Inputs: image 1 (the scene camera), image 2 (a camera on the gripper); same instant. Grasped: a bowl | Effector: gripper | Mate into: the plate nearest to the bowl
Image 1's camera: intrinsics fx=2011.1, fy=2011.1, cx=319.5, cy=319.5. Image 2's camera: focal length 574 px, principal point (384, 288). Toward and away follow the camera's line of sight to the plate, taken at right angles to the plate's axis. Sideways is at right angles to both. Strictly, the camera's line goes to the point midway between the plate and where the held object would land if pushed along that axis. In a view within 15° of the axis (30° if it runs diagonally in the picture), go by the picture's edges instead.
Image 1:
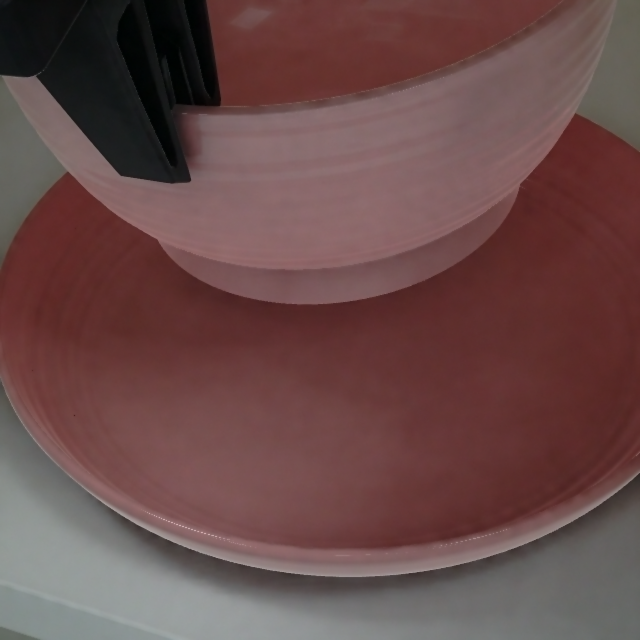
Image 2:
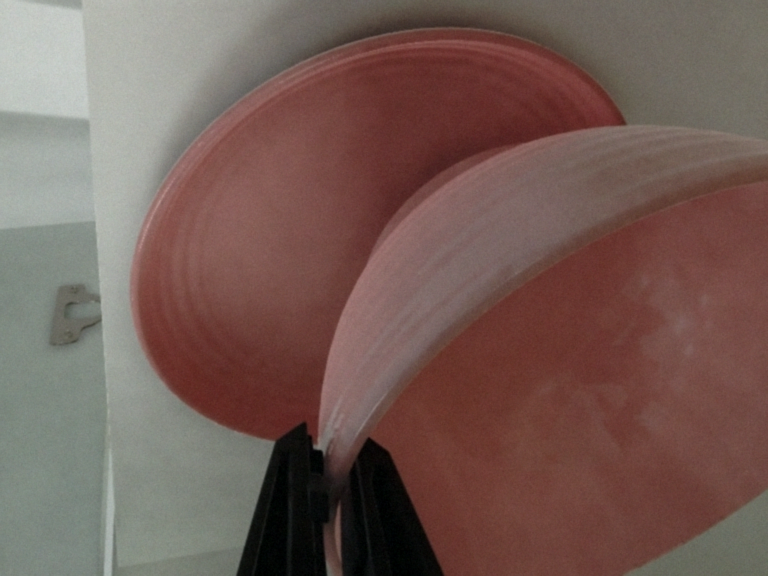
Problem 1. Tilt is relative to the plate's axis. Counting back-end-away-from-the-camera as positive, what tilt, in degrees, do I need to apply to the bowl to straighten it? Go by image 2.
4.5 degrees
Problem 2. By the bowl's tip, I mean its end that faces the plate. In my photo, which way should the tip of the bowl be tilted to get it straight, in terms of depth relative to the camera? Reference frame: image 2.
Toward the camera
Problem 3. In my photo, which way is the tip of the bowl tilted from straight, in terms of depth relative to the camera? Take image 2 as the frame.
Away from the camera
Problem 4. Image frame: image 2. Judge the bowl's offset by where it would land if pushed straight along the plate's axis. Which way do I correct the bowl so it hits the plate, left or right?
left
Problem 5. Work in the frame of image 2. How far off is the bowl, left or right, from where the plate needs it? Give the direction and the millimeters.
29 mm right
